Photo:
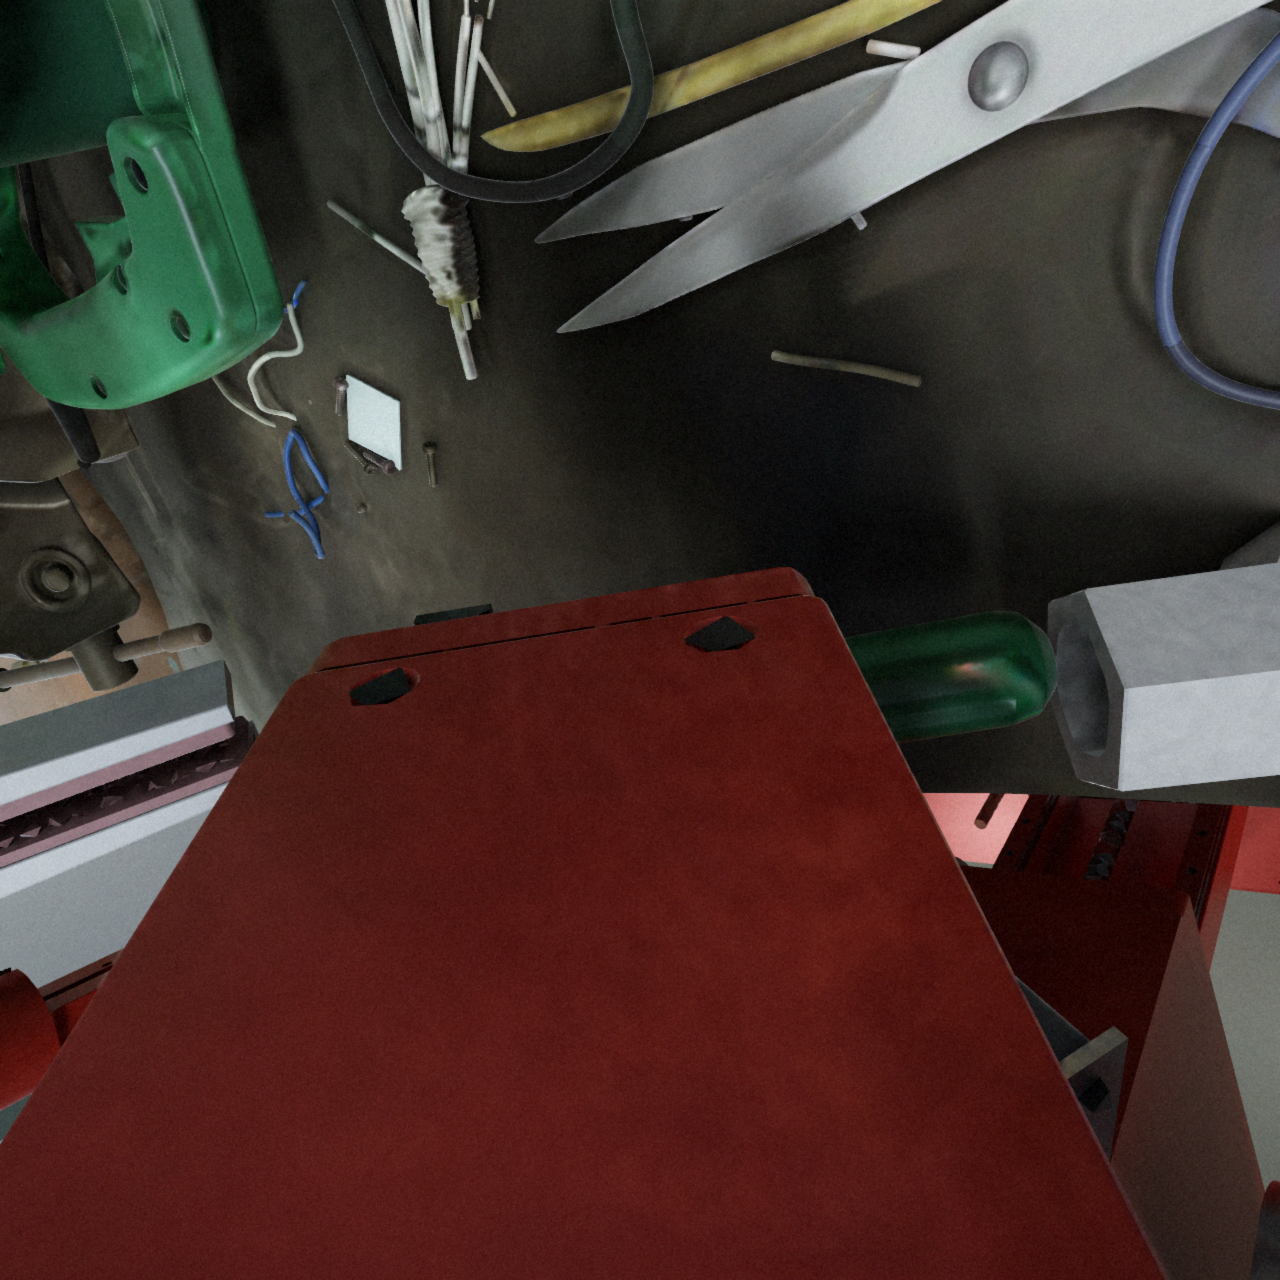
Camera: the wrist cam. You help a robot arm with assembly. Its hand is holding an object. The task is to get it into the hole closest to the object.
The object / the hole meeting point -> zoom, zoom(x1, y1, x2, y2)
zoom(840, 570, 1200, 930)
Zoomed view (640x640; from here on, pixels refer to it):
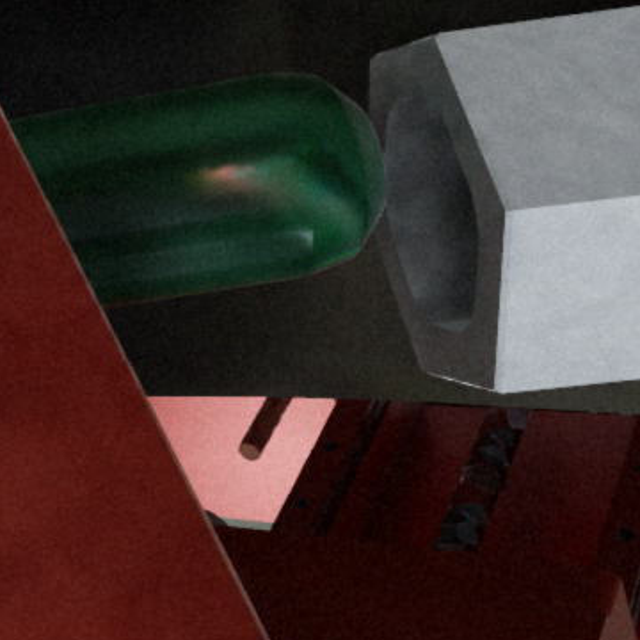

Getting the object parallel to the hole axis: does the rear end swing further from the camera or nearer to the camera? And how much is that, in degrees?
4 degrees further

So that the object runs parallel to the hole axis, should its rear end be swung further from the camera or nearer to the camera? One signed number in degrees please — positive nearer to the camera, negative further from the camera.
-4

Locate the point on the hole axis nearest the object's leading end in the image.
[391, 217]

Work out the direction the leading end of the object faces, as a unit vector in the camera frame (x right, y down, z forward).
[0.98, -0.17, -0.07]

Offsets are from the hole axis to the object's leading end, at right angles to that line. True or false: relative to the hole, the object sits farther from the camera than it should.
True

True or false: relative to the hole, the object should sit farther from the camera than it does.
False

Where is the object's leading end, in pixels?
[370, 160]

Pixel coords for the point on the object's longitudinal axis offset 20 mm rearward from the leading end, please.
[211, 186]

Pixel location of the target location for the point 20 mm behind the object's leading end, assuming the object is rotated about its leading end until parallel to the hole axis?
[208, 180]

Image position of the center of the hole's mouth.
[427, 212]

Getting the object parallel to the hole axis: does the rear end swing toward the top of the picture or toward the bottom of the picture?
up

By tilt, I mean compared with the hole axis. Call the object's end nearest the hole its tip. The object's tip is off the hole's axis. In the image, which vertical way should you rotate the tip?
Down

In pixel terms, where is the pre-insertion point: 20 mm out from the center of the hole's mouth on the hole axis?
[259, 233]

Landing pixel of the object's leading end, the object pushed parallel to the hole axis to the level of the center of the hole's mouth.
[405, 155]

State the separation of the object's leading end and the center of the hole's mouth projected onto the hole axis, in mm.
4.3

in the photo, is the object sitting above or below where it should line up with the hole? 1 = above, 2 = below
1

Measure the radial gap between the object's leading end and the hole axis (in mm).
8.5
